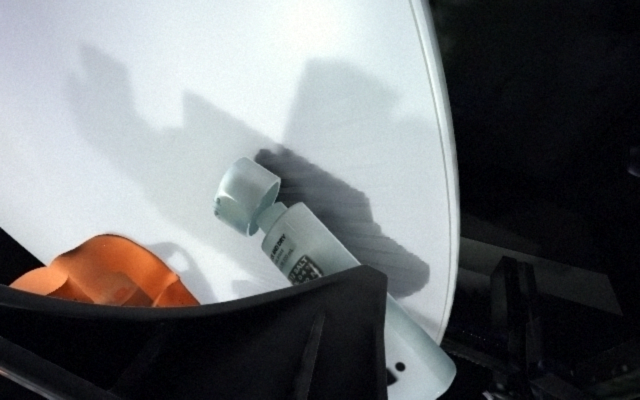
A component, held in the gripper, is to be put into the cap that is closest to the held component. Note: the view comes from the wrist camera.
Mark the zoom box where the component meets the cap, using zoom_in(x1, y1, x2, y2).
zoom_in(220, 130, 400, 310)
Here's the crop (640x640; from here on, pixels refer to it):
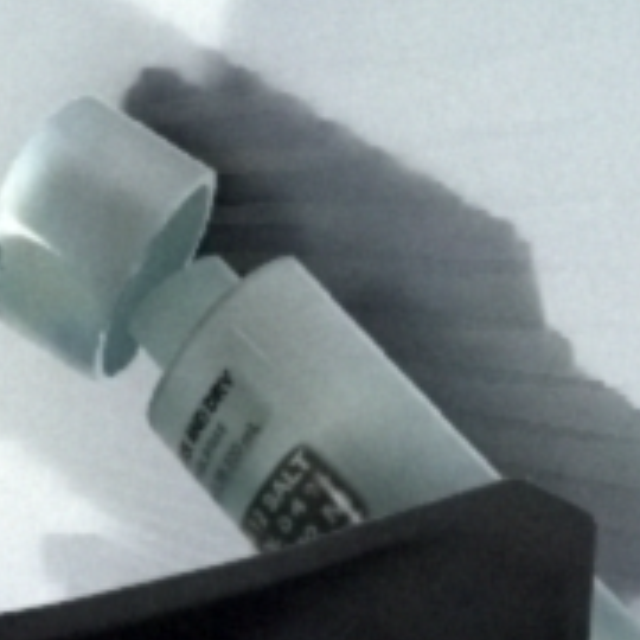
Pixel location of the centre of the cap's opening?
(154, 285)
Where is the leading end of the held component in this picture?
(177, 297)
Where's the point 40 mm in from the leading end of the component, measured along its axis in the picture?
(348, 489)
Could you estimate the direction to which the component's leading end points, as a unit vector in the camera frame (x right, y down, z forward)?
[-0.67, -0.68, 0.30]
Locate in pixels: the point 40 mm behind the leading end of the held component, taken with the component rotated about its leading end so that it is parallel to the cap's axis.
(394, 436)
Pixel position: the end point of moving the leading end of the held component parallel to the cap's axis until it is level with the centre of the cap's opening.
(155, 283)
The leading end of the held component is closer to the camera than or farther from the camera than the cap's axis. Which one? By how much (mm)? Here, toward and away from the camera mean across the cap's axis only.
Hard to tell from this view: somewhere between 2.0 mm closer and 10.0 mm farther. A closer look or another angle would help.
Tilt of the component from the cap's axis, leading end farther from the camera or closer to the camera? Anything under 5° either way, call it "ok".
Farther
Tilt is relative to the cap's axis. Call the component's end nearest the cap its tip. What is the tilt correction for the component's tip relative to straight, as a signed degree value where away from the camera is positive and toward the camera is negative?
-12.7°
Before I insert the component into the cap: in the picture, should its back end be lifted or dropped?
Lifted
